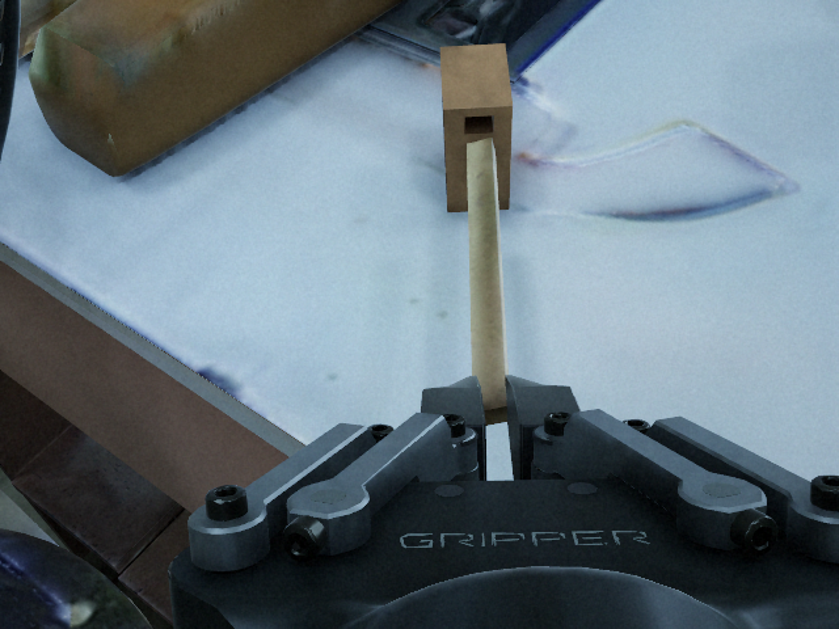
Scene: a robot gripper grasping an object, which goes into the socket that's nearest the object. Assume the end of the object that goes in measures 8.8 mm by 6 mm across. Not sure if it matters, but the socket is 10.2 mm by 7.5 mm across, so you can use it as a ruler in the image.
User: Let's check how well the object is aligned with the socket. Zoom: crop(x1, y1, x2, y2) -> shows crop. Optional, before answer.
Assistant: crop(400, 60, 570, 230)
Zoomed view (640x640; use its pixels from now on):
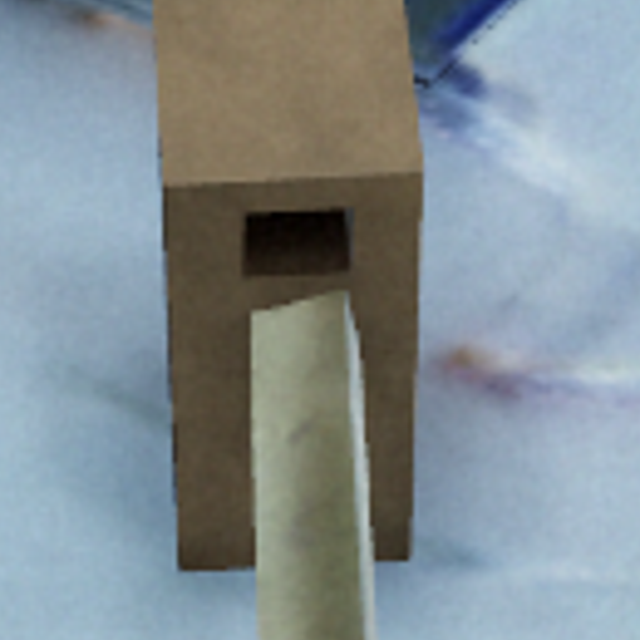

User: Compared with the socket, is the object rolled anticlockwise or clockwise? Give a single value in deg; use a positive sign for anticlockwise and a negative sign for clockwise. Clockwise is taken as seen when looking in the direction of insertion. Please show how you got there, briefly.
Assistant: Across its leading end, its midline runs from (257, 340) to (352, 316)
Matched to the socket, that would run from (255, 330) to (354, 326)
So it's rolled about 15° anticlockwise
Answer: 15

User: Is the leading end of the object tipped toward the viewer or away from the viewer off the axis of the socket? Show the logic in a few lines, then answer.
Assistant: Leading end at (304, 328)
30 mm back along its center line: (314, 545)
If it were straight, that would be at (326, 569)
The difference has a component of 24.1 px toward the viewer
At about 8.69 px/mm, that's 24.1 / 8.69 = 2.8 mm
Its tail end leans asin(2.8 / 30) = 5° that way, so its leading end points away from the viewer
Answer: away

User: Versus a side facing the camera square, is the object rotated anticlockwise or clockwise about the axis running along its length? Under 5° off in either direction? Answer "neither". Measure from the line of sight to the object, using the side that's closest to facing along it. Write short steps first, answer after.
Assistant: Across its leading end, its midline runs from (257, 340) to (352, 316)
Square to the camera, that would run from (255, 331) to (354, 325)
So it's rolled about 13° anticlockwise
Answer: anticlockwise

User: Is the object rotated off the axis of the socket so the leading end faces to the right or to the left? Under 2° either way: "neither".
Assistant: neither

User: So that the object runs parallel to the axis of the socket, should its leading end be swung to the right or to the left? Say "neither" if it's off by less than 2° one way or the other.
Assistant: neither

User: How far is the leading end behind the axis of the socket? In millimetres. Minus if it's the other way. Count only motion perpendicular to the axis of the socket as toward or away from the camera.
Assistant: -2.3

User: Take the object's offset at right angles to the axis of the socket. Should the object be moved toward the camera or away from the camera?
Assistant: away from the camera

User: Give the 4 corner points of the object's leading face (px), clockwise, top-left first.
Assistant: (248, 313), (344, 289), (361, 343), (266, 366)

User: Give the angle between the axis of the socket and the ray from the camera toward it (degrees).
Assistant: 40°

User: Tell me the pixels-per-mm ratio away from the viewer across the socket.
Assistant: 8.6

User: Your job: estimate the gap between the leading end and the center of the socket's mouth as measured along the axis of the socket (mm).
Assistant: 14.4 mm

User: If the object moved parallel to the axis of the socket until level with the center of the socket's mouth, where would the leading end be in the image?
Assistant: (295, 223)
